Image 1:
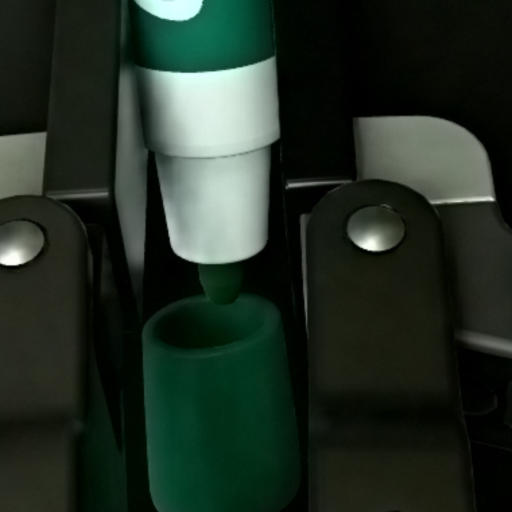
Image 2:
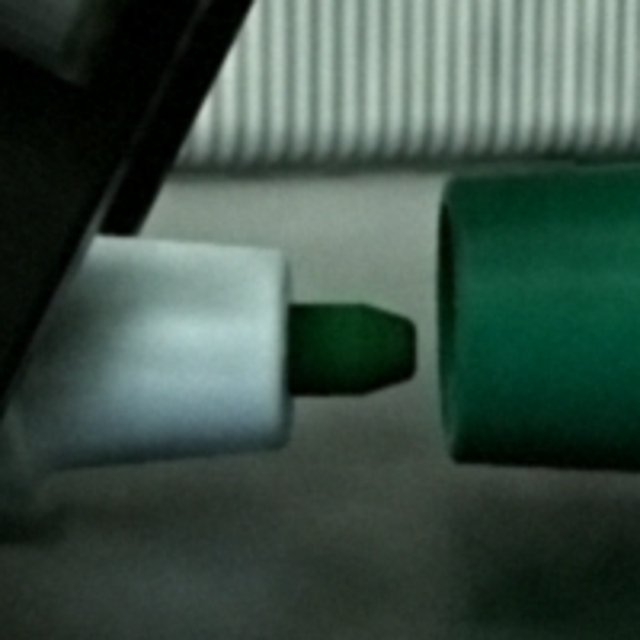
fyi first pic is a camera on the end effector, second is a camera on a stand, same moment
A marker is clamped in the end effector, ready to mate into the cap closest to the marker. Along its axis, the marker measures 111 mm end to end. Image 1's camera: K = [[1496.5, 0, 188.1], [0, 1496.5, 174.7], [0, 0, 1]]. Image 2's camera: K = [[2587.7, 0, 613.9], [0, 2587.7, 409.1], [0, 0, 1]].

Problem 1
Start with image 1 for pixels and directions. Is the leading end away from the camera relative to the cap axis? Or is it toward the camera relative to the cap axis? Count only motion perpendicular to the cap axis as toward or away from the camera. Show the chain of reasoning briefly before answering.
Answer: Image 1: leading end at [223, 300], cap at [210, 321]
Image 2: leading end at [416, 349], cap at [448, 319]
Let g be the gap along the axis, d the offset away from image 1's camera, and s the offset to the right in image 1
s ≈ 1.8 mm
In image 1 it looks 2.2 mm out along the axis: 0.9 g + 0.44 d = 2.2
In image 2 it looks 1.6 mm across the axis (down is positive): 1.0 d - 0.01 s = 1.6
Solving: g = 1.7 mm, d = 1.6 mm
Answer: Away

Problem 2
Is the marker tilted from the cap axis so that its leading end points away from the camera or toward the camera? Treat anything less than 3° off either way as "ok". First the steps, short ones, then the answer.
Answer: If it were straight, the marker would be seen about 64° from end-on
It's seen about 63° from end-on
Its tail end leans 64 - 63 = 1° toward the camera, so its leading end points away from the camera
Answer: ok

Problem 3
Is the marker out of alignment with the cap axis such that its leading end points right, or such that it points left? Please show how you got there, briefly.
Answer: Leading end at [223, 300]
30 mm back along its center line: [205, 52]
If it were straight, that would be at [186, 53]
The difference has a component of 18.8 px right
At about 9.2 px/mm, that's 18.8 / 9.2 = 2.0 mm
Its tail end leans asin(2.0 / 30) = 4° that way, so its leading end points left
Answer: Left
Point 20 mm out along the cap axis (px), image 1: [185, 161]
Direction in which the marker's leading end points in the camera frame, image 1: [0.07, 0.93, 0.37]
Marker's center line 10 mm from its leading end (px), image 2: [234, 350]
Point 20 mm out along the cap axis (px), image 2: [76, 328]
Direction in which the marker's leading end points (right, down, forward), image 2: [1.00, -0.01, 0.06]
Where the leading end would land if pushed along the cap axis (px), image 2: [447, 348]
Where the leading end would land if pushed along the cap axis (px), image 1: [225, 313]

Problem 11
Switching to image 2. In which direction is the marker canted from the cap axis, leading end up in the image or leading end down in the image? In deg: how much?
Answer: 1° down

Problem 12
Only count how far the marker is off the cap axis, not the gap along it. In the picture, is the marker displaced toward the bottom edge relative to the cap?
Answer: Yes

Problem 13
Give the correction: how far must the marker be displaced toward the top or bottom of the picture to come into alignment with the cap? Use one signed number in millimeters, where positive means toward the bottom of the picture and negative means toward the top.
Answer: -1.6 mm

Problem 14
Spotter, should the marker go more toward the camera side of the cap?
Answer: Yes
